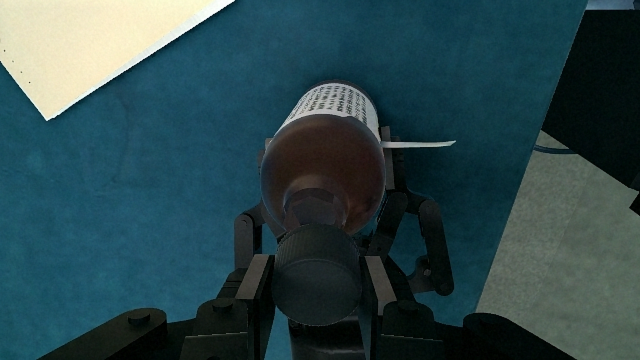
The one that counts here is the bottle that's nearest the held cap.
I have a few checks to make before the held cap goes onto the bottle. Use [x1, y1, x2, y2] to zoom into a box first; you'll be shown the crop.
[210, 170, 370, 330]
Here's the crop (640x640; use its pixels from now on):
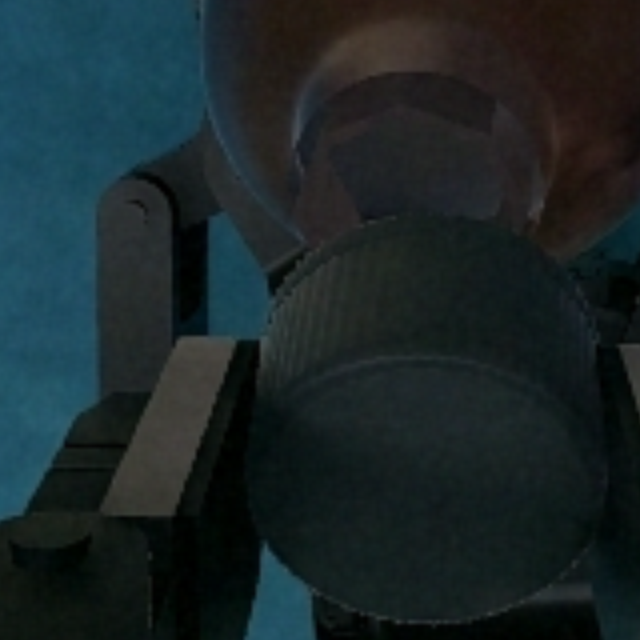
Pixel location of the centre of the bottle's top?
[410, 214]
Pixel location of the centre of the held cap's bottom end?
[430, 351]
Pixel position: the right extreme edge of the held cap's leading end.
[595, 375]
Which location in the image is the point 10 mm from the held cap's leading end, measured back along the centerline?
[427, 424]
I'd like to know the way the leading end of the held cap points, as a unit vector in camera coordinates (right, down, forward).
[0.02, -0.46, 0.89]
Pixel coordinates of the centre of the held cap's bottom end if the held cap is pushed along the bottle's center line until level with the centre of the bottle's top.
[452, 222]
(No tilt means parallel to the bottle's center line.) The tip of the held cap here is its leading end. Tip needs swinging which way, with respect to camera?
Away from the camera.
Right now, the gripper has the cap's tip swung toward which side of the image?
Left
